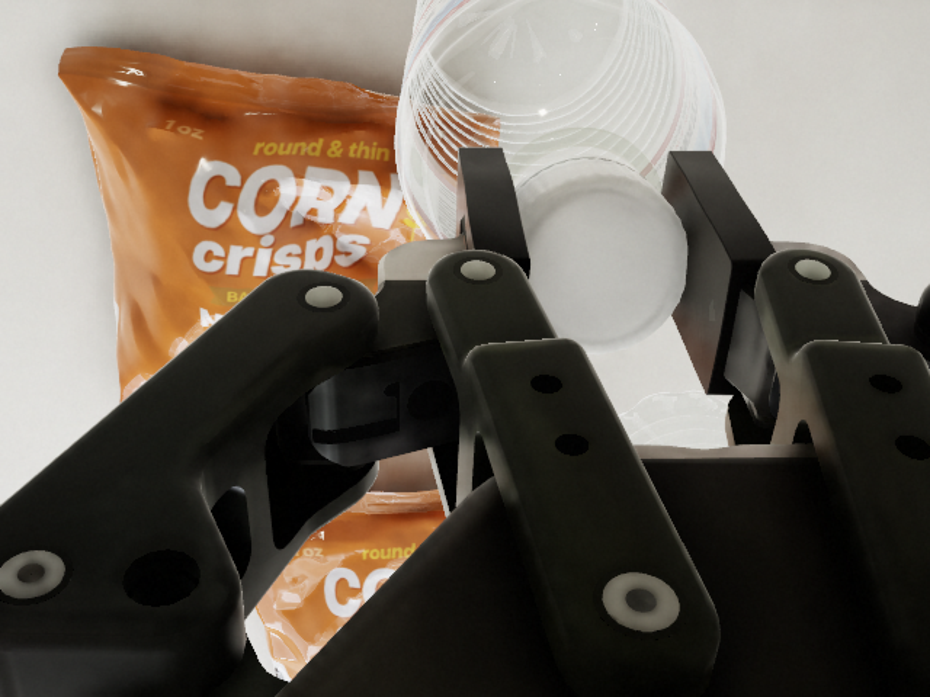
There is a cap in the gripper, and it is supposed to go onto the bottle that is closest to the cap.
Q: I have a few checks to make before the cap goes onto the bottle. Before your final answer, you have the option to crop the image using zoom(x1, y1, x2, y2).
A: zoom(390, 70, 750, 430)
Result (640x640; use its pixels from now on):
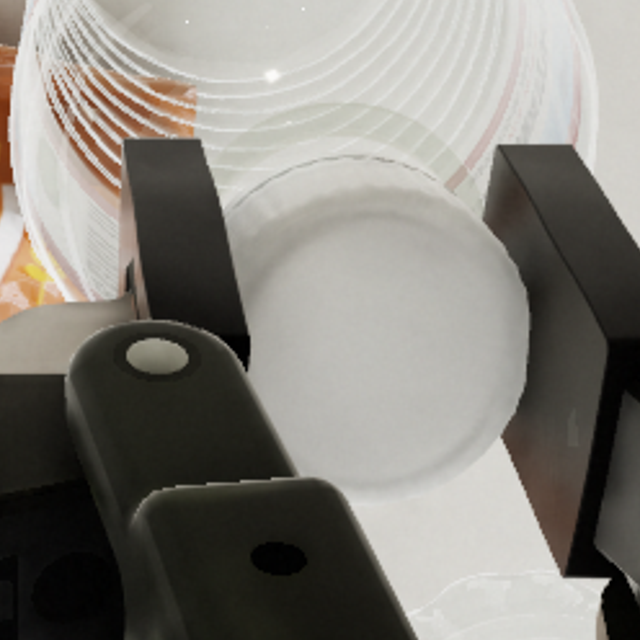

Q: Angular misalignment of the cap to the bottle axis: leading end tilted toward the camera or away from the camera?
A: Away

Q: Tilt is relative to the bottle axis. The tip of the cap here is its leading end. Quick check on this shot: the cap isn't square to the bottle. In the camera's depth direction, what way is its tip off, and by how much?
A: Away from the camera, 7°

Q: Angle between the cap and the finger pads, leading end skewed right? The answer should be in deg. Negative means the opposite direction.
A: 1

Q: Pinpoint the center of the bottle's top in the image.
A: [333, 259]

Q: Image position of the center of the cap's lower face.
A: [342, 309]

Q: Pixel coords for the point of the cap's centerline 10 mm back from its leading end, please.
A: [361, 340]

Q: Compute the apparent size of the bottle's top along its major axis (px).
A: 319 px

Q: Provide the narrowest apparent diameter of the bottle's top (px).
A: 290 px

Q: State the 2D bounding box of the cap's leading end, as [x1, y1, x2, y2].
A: [185, 151, 497, 458]

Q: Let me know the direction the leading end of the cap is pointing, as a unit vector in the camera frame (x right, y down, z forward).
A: [-0.06, -0.35, 0.93]

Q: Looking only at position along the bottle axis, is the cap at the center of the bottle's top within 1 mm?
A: No

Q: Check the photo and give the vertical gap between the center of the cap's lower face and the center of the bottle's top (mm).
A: 12 mm

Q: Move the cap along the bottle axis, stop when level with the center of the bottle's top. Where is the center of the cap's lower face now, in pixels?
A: [329, 260]

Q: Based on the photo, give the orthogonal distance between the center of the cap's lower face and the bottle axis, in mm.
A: 0 mm
